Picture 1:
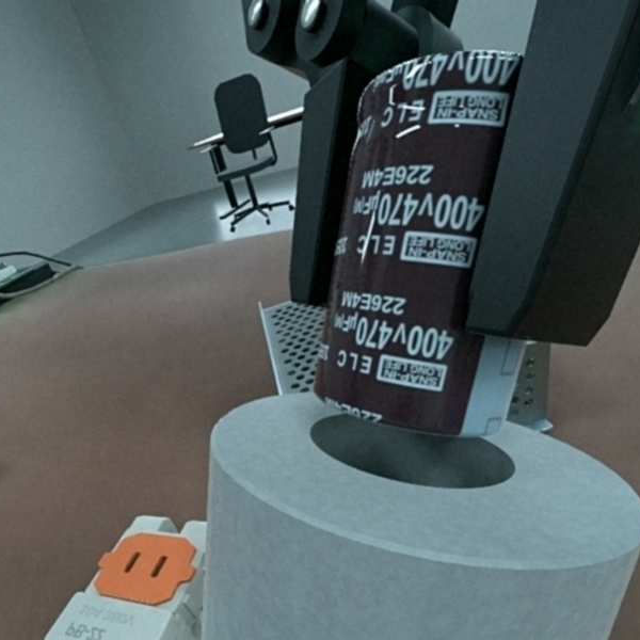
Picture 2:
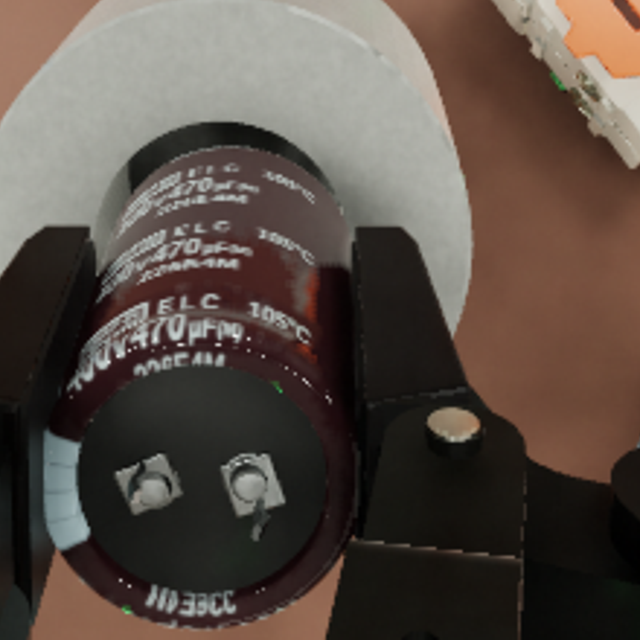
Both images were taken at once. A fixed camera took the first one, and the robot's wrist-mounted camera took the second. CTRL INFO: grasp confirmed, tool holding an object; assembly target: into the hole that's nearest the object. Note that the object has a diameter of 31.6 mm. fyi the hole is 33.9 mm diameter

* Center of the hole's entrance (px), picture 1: [407, 443]
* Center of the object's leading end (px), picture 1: [402, 408]
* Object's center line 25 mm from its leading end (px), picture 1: [435, 257]
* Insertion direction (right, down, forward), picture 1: [-0.09, 0.95, 0.29]
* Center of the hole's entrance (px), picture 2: [220, 246]
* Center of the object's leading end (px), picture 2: [232, 260]
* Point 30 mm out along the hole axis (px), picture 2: [198, 349]
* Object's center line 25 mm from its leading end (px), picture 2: [217, 364]
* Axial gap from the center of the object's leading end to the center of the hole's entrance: 6 mm
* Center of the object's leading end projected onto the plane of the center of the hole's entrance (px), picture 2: [235, 243]
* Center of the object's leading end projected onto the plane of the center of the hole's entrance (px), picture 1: [397, 439]
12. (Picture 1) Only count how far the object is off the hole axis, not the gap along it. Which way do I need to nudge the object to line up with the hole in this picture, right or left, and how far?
Right, 2 mm
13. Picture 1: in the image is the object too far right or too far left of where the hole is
too far left
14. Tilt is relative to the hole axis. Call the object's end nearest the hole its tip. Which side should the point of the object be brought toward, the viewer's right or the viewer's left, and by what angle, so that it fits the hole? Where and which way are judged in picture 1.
The viewer's right, 2°
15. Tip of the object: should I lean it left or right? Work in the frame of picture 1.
Right.
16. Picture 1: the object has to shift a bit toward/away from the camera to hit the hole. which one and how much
toward, 1 mm
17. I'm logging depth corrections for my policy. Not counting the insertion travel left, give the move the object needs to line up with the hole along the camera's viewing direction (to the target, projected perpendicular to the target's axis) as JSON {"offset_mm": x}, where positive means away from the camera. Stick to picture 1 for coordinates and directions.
{"offset_mm": -1}
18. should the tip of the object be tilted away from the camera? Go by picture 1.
yes
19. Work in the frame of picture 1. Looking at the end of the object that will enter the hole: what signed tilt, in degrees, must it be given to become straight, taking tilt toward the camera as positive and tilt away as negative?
-4°
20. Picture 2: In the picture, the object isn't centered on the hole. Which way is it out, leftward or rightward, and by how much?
Rightward, 2 mm
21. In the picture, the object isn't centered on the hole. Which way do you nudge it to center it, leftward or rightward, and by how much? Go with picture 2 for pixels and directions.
Leftward, 2 mm
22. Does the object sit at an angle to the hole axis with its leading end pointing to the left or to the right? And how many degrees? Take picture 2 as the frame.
Left, 1 degree
